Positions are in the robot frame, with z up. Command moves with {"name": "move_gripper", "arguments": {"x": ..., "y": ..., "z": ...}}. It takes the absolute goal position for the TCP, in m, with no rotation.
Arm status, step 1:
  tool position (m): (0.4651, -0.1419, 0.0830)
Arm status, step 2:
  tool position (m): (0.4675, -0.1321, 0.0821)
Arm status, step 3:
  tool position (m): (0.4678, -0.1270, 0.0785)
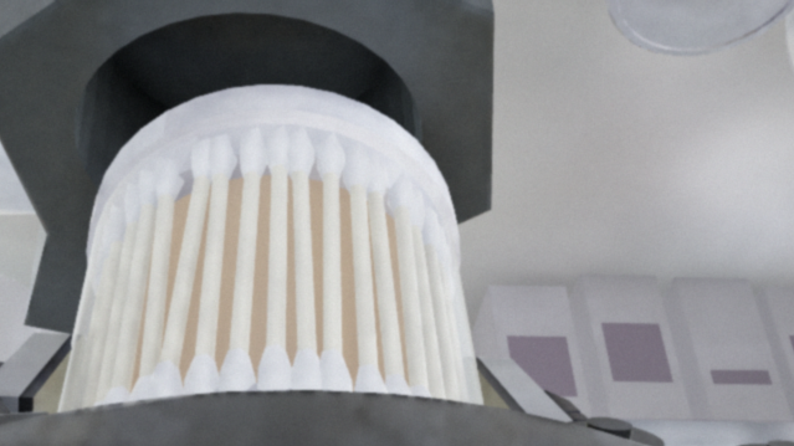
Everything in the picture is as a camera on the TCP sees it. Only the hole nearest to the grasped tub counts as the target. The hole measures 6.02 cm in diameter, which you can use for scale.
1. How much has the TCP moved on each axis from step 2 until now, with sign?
(0.0003, 0.0051, -0.0036)

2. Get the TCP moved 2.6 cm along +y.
{"name": "move_gripper", "arguments": {"x": 0.4678, "y": -0.1010, "z": 0.0785}}
